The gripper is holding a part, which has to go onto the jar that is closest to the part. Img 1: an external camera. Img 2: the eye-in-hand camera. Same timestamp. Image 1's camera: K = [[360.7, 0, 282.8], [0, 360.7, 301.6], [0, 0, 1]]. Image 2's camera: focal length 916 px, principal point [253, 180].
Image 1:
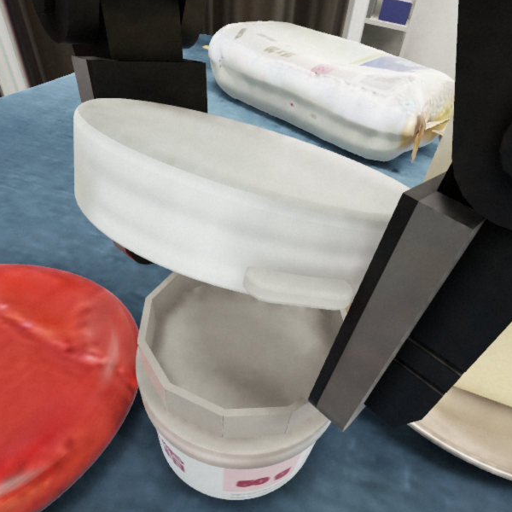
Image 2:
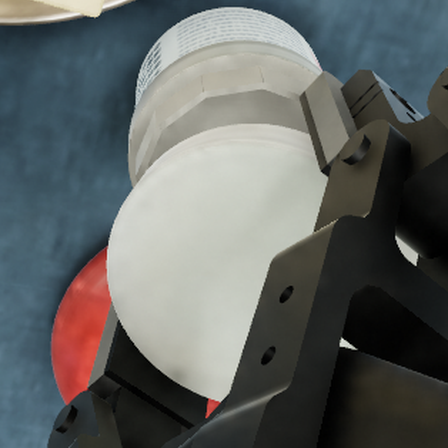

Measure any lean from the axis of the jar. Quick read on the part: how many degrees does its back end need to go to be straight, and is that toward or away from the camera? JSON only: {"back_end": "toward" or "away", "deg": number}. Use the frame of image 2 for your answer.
{"back_end": "away", "deg": 11}

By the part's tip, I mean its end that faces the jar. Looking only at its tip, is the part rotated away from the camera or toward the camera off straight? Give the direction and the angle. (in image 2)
Away from the camera, 11°

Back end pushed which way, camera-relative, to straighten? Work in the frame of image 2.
Away from the camera.

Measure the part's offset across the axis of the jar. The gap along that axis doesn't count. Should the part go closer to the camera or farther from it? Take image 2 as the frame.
Closer

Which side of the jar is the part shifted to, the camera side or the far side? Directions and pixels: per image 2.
The far side, 1.2 mm.

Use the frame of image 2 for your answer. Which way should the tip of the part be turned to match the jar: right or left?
Left

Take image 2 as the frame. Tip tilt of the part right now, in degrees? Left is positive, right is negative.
-13°
